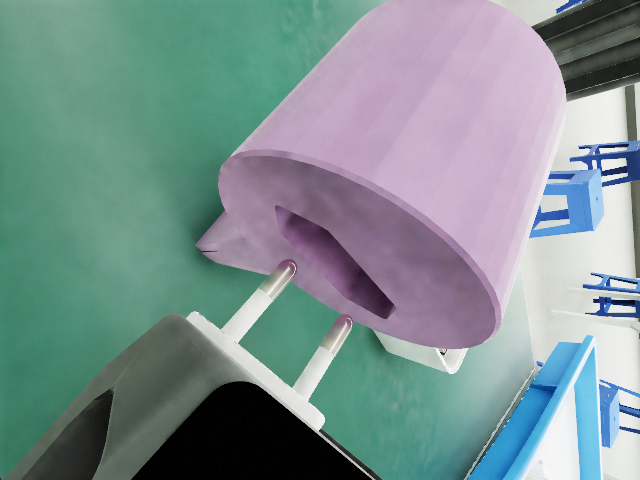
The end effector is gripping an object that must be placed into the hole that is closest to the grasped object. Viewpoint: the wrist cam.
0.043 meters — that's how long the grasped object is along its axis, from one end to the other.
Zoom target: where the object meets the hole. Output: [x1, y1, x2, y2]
[170, 100, 500, 430]
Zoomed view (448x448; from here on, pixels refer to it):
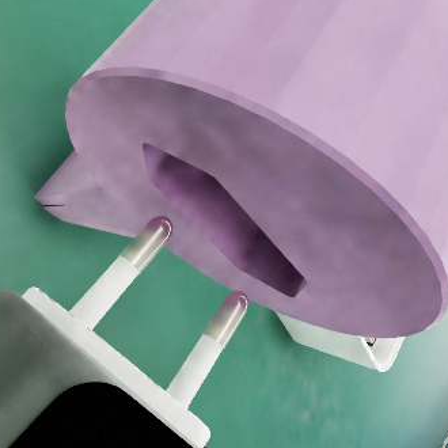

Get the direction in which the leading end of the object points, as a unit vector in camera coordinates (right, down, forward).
[0.57, -0.71, 0.42]

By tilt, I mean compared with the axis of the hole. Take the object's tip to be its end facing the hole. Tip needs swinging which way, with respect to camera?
Toward the camera.

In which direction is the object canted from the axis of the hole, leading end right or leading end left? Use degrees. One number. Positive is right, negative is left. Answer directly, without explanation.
5

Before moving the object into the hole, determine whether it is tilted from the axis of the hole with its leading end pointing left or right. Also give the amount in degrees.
right, 5°

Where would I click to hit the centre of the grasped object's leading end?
[207, 257]

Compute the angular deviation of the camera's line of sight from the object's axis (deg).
72°

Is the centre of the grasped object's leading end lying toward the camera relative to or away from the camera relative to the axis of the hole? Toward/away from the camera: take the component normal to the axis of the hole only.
away

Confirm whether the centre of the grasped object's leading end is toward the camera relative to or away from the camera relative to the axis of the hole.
away

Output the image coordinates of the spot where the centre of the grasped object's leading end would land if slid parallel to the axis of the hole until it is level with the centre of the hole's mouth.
[214, 245]

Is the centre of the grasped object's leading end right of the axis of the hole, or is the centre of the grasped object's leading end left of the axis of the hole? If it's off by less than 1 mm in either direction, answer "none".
none

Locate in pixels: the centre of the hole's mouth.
[227, 230]

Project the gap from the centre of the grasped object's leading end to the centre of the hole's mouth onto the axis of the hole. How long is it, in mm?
2.4 mm
